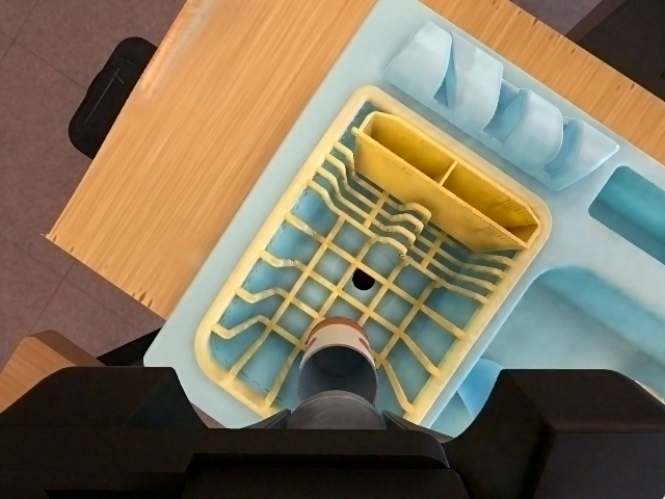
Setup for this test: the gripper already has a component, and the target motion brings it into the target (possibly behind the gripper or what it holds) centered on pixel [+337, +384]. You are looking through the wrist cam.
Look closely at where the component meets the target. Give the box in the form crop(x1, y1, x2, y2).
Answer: crop(230, 299, 430, 499)
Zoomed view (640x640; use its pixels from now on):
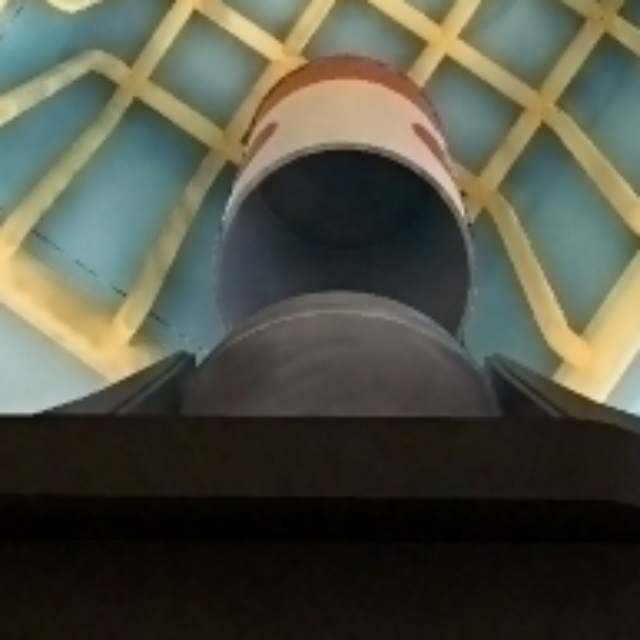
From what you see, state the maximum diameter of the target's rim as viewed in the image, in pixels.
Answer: 252 px
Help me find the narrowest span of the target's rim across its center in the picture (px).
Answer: 245 px
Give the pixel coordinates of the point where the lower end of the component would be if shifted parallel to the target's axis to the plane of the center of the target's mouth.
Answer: (341, 325)
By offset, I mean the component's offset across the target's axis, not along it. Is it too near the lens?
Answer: No
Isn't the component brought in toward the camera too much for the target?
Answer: No
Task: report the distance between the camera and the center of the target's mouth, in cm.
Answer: 17.0 cm
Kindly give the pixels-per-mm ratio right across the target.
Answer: 6.0
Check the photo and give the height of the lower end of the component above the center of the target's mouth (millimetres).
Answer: 23 mm
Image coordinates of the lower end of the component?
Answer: (339, 413)
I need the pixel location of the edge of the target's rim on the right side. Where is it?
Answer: (471, 279)
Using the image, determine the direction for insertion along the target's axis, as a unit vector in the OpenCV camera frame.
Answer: [0.03, -0.02, 1.00]
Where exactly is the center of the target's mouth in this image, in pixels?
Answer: (344, 273)
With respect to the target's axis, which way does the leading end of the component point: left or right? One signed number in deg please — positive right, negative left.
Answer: -2
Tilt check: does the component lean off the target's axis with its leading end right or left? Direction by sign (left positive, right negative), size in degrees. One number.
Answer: 2
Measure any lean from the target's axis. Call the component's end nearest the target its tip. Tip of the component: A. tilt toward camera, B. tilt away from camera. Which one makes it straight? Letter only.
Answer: B
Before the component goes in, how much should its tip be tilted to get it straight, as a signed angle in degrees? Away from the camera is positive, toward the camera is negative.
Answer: +12°
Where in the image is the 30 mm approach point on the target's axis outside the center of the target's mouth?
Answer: (341, 382)
